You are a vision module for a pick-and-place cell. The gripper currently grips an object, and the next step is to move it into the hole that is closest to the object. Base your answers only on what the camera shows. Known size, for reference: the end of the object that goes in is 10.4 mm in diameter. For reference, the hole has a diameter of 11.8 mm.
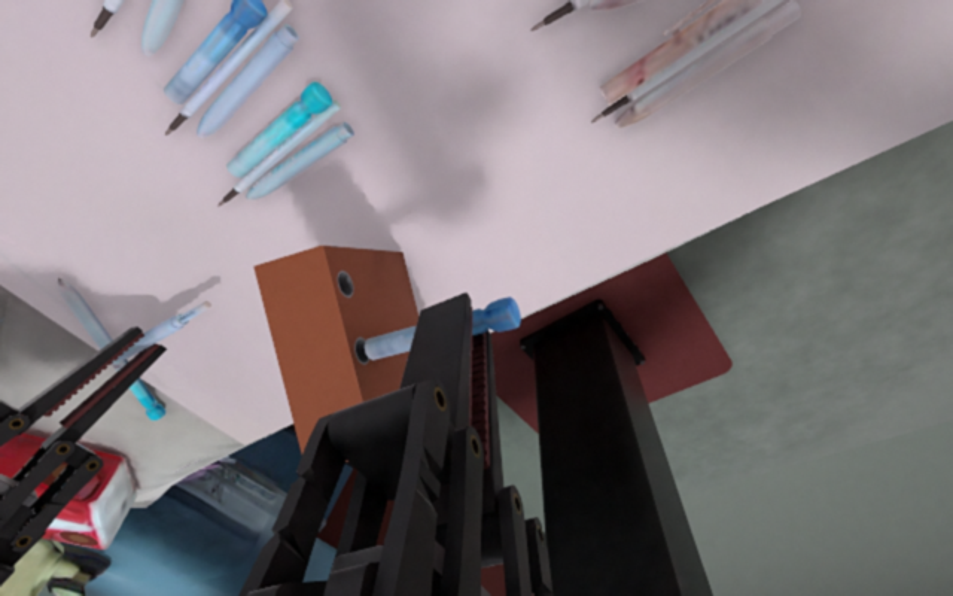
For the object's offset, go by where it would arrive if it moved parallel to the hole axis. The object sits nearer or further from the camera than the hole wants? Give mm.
Nearer, 2.4 mm.

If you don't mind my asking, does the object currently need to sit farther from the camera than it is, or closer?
farther

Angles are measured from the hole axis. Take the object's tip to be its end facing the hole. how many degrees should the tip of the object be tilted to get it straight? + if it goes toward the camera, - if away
+7.8°

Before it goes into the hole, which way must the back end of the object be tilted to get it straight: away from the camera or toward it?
The back end must be tilted 7.8° away from the camera.
